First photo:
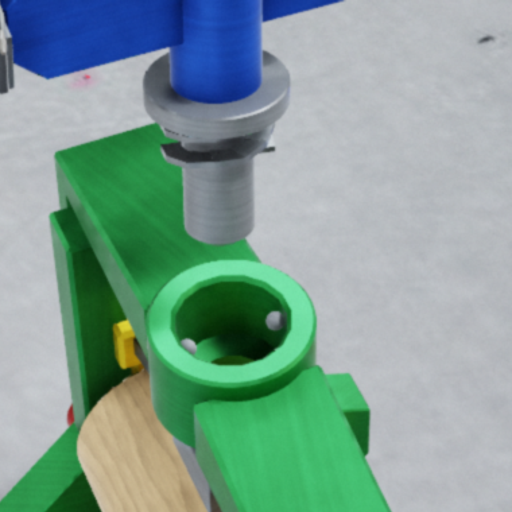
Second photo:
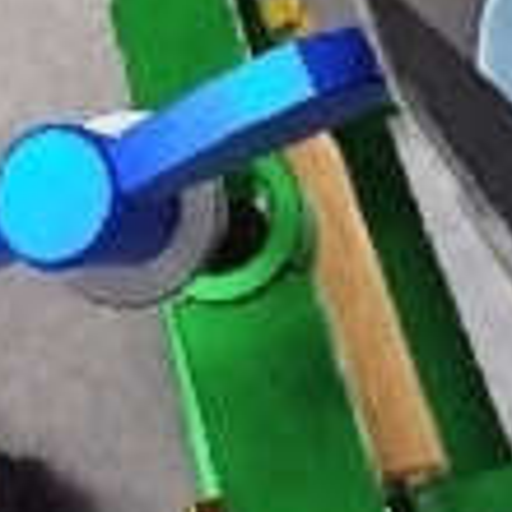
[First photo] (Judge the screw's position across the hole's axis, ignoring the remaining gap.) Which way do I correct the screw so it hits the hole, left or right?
right

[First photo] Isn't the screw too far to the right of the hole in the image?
No

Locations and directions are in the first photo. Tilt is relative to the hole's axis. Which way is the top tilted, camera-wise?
Away from the camera.

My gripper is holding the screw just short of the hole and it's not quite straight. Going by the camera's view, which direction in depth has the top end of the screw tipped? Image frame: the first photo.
Away from the camera

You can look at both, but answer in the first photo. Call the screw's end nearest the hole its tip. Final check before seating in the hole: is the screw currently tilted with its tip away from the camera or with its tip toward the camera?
It is tilted with its tip 11° toward the camera.

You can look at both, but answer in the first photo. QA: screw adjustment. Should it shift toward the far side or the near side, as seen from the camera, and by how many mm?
Near side, 5 mm

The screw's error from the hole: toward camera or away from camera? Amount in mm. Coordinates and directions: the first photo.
Away from camera, 5 mm.
